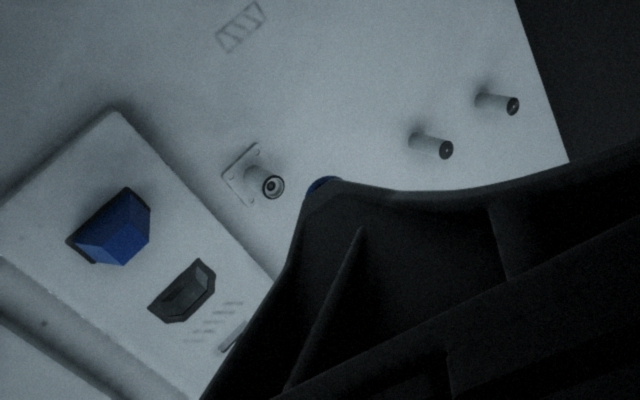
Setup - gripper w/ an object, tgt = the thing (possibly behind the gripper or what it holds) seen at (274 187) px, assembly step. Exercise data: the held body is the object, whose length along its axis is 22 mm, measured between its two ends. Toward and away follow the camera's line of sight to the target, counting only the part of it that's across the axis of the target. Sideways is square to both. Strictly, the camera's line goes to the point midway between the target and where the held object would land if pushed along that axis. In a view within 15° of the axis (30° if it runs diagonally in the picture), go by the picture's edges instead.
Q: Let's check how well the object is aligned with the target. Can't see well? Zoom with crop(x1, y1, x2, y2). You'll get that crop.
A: crop(230, 100, 370, 240)
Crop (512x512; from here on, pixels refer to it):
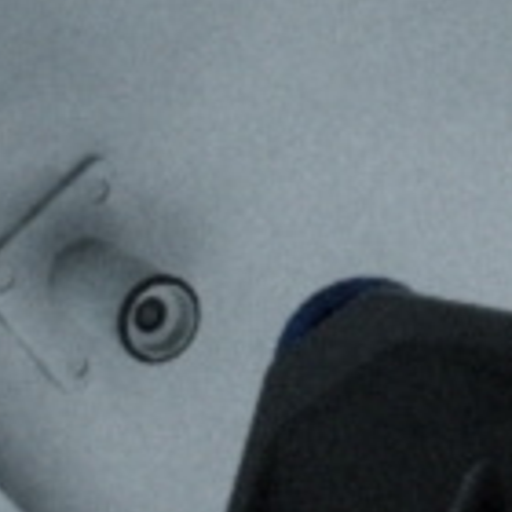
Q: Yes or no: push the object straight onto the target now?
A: No. Tilt the object's rear end 11 deg up in the image and 10 deg farther from the camera, pivoting on its leading end. Move the object 5 mm down in the image. Then push it straight on.
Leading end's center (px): (356, 357)
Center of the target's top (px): (161, 321)
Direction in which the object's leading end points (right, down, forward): [-0.30, -0.38, 0.87]
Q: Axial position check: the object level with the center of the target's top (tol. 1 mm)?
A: No
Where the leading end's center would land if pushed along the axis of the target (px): (185, 271)
